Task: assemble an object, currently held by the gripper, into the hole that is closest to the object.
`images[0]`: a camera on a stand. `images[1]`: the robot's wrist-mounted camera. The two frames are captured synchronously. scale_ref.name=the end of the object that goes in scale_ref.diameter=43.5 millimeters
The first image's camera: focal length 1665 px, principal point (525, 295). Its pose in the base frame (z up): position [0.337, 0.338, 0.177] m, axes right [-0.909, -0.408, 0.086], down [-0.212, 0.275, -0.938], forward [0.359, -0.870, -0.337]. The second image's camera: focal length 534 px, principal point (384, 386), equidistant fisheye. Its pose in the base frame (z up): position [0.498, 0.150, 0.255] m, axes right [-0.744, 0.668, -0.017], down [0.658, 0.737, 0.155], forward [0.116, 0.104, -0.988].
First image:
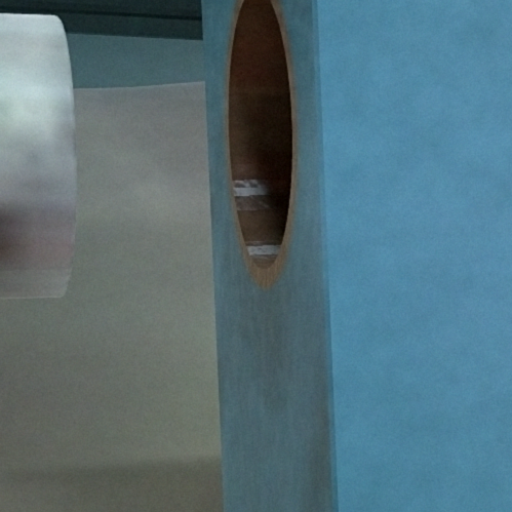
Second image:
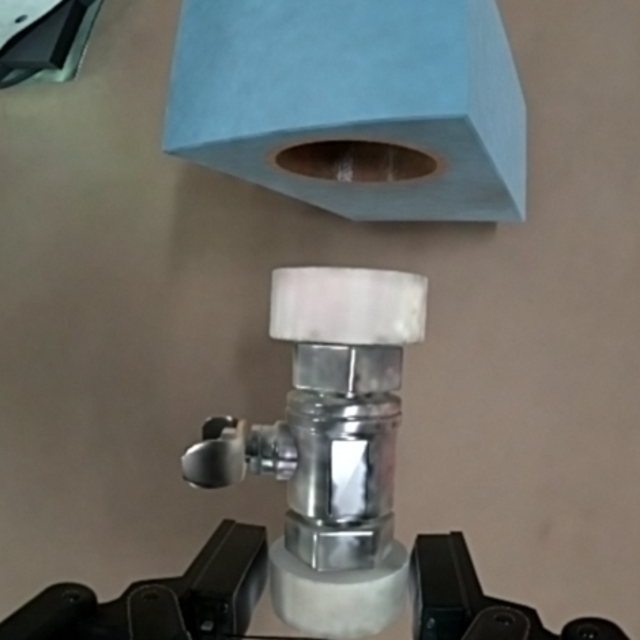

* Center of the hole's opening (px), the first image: (258, 129)
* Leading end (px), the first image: (59, 157)
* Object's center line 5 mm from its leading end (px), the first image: (26, 157)
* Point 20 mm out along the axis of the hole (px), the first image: (132, 131)
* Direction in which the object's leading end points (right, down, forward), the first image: [0.93, -0.03, 0.37]
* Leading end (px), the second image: (350, 274)
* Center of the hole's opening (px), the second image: (356, 163)
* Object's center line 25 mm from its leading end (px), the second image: (346, 362)
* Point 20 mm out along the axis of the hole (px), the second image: (352, 233)
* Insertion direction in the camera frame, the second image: [0.04, -0.99, -0.16]
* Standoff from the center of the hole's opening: 31 mm
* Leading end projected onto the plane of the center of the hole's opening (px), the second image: (355, 167)
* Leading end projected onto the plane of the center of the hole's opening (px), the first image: (256, 153)
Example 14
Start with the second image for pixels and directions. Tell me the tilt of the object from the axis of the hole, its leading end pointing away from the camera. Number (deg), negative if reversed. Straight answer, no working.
1.1
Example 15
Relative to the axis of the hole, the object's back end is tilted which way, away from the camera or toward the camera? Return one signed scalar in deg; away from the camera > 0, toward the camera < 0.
-1.1
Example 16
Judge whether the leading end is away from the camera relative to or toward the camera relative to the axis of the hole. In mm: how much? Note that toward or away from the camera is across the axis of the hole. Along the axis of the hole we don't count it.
4 mm away
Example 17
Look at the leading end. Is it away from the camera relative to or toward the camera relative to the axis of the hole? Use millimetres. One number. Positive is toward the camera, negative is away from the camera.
-4
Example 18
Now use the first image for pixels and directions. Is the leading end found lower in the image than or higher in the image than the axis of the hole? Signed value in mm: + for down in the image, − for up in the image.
4
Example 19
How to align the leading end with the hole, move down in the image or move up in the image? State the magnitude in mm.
4 mm up
